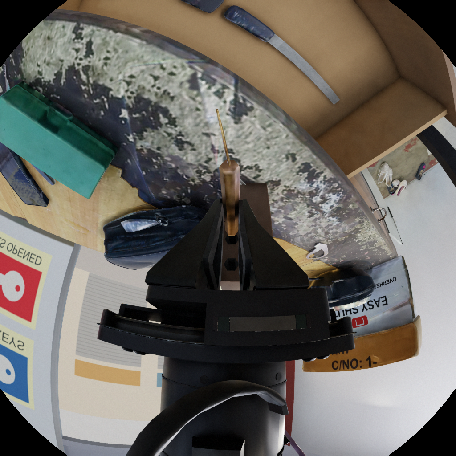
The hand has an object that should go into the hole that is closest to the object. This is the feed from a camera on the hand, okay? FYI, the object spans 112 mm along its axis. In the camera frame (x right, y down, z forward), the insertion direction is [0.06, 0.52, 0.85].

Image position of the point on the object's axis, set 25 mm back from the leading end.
(231, 216)

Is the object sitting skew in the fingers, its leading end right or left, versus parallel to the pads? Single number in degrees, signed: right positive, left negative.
+0.3

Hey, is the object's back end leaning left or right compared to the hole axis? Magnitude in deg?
right, 0.8°

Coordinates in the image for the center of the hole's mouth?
(231, 238)

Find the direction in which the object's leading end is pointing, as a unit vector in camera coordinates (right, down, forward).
[0.04, 0.45, 0.89]

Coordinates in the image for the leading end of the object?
(231, 231)

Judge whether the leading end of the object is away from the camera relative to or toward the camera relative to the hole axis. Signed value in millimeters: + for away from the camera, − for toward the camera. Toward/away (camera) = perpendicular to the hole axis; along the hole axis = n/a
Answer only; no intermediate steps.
+2.4

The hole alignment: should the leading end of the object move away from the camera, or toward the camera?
toward

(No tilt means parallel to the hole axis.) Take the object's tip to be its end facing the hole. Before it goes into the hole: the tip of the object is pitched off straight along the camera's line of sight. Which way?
Away from the lens

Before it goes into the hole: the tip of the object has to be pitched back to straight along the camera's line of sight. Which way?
Toward the lens

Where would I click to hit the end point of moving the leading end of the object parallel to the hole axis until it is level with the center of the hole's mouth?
(232, 236)
